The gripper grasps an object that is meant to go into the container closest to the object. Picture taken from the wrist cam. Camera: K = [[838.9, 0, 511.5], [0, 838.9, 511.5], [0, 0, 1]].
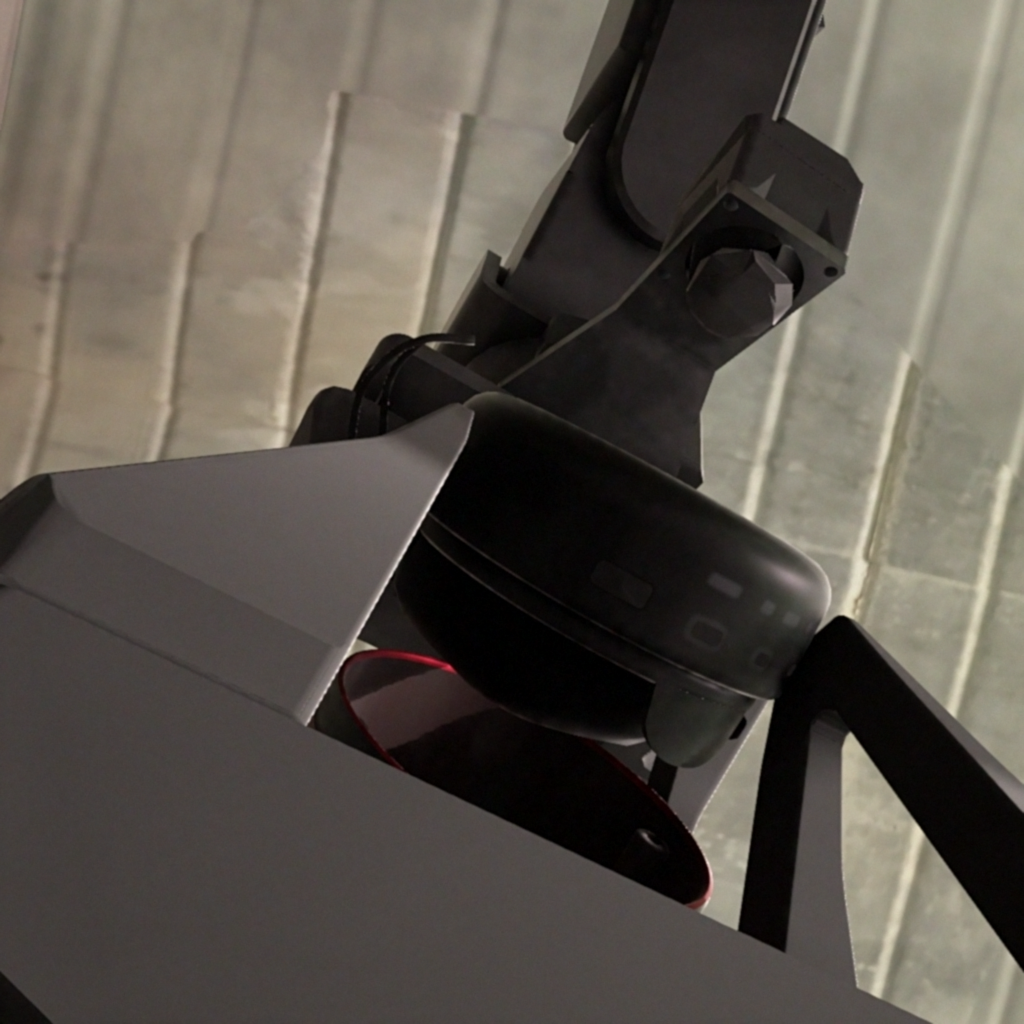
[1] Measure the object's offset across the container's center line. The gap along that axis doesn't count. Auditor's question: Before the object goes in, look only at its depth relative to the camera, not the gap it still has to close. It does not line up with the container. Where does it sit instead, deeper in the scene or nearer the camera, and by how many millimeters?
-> Deeper in the scene, 8.6 mm
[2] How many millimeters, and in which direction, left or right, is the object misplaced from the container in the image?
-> 8.6 mm, left
